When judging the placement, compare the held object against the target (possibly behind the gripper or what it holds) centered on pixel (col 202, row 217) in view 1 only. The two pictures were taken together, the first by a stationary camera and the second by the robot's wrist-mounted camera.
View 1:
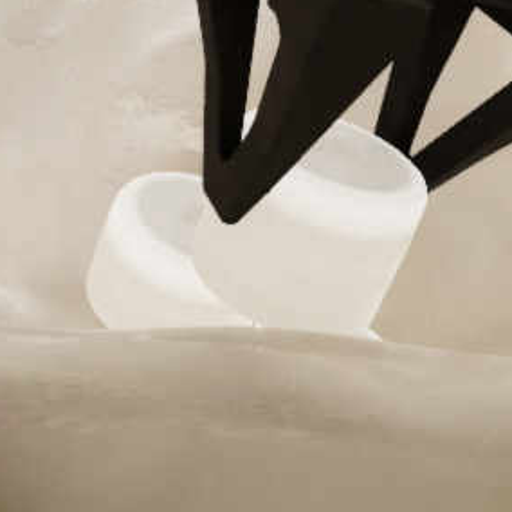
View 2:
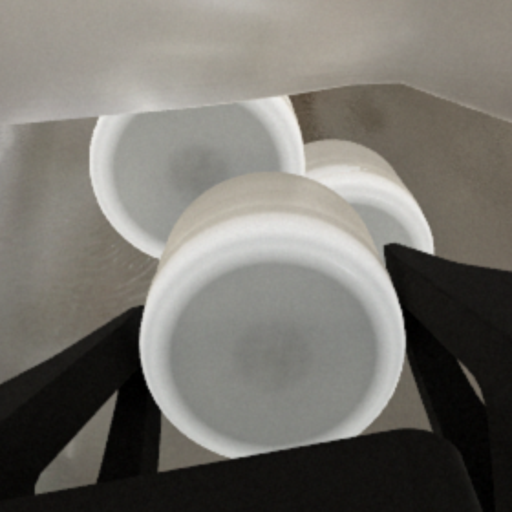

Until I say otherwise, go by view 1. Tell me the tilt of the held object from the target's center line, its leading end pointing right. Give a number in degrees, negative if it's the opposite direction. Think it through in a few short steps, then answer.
Leading end at [284, 273]
30 mm back along its center line: [322, 181]
If it were straight, that would be at [327, 186]
The difference has a component of 6.0 px left
At about 3.88 px/mm, that's 6.0 / 3.88 = 1.5 mm
Its tail end leans asin(1.5 / 30) = 3° that way, so its leading end points right
Answer: 3

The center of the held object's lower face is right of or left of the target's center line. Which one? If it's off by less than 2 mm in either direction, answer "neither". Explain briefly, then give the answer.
Leading end at [284, 273], target at [202, 217]
Gap along the axis ≈ 3.0 mm
Pushed straight on, it lands at [280, 282]
Its miss has a component of 97.4 px right
Scale that way ≈ 3.49 px/mm
Offset = 97.4 / 3.49 = 27.9 mm
Answer: Right

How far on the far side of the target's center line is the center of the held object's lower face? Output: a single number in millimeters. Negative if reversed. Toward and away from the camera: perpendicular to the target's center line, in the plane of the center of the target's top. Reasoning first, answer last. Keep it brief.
View 1: leading end at [284, 273], target at [202, 217]
View 2: leading end at [269, 275], target at [195, 174]
Let g be the gap along the axis, d the offset away from view 1's camera, and s the offset to the right in view 1
s ≈ 27.9 mm
In view 1 it looks -6.0 mm out along the axis: 0.84 g + 0.53 d - 0.04 s = -6.0
In view 2 it looks 20.6 mm out along the axis: 0.33 g - 0.91 d + 0.25 s = 20.6
Solving: g = 3.0 mm, d = -13.9 mm
Answer: -13.9

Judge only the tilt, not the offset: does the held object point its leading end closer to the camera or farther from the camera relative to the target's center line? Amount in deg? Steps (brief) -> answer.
If it were straight, the held object would be seen about 56° from end-on
It's seen about 59° from end-on
Its tail end leans 59 - 56 = 3° farther from the camera, so its leading end points closer to the camera
Answer: Closer, 3 degrees
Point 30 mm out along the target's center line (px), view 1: [236, 131]
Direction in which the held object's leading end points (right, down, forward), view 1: [-0.31, 0.85, 0.43]
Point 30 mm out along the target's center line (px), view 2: [184, 224]
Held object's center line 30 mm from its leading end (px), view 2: [272, 334]
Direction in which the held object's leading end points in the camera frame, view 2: [-0.03, -0.29, 0.96]
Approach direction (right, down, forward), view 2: [-0.04, -0.36, 0.93]
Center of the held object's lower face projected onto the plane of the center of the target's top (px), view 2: [269, 269]

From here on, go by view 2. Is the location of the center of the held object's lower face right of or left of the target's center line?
Right
